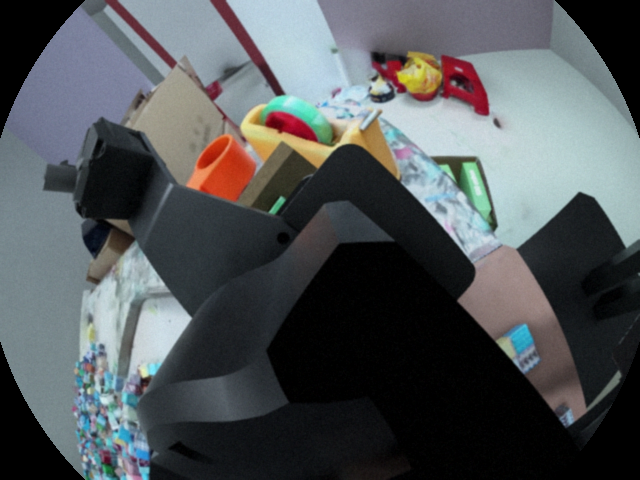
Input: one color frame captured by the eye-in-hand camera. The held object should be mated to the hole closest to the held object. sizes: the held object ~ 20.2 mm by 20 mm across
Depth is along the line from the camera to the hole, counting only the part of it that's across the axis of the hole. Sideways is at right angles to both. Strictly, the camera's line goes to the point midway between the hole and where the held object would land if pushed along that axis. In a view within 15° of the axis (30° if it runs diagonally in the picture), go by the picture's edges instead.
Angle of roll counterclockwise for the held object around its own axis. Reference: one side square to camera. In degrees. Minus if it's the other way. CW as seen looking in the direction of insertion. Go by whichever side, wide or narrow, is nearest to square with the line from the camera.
+15

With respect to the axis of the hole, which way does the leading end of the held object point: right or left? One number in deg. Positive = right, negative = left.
-4

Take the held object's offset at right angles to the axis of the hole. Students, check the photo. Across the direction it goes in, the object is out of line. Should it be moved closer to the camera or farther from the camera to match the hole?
Farther

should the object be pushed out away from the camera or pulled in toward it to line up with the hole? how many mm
pushed out away from the camera, 9.5 mm

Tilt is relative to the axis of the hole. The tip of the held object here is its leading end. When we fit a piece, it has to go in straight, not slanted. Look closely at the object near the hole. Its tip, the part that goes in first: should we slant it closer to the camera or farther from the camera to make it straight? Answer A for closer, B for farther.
B

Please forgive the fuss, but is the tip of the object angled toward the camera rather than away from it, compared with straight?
Yes

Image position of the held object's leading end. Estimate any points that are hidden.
[279, 208]

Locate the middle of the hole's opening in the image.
[278, 211]

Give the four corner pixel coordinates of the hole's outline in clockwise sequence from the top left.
[278, 196], [294, 205], [279, 224], [262, 217]

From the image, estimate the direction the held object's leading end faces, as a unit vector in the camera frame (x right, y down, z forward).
[-0.68, -0.66, 0.32]

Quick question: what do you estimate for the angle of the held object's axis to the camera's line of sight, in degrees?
59°

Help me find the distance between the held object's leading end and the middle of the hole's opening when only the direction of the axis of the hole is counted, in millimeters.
8.0 mm

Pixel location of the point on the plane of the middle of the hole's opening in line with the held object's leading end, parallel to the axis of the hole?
[275, 203]
